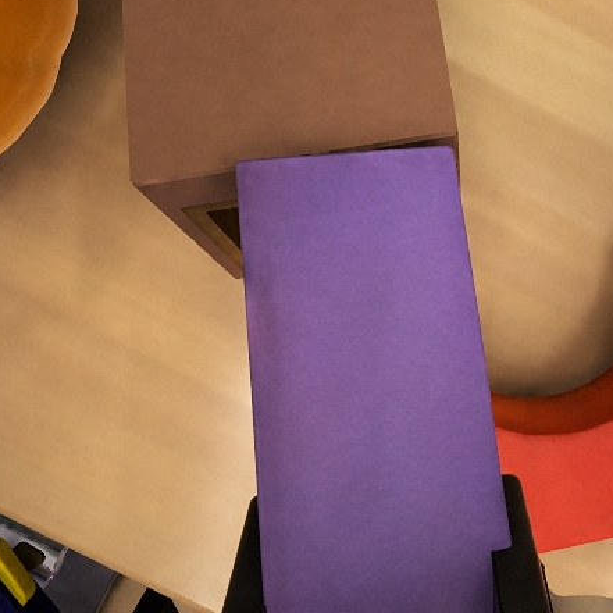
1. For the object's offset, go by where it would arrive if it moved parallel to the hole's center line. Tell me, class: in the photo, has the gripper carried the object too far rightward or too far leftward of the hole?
It has carried it too far rightward.
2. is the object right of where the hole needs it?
yes
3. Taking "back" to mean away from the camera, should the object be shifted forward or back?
back
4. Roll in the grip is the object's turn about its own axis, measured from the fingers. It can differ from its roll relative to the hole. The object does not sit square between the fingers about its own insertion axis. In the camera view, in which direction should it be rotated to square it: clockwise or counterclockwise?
Counterclockwise
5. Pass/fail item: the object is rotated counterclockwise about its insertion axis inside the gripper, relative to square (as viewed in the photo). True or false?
False
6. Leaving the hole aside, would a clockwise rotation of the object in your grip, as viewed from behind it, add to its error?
Yes
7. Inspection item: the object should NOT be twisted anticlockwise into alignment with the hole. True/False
False
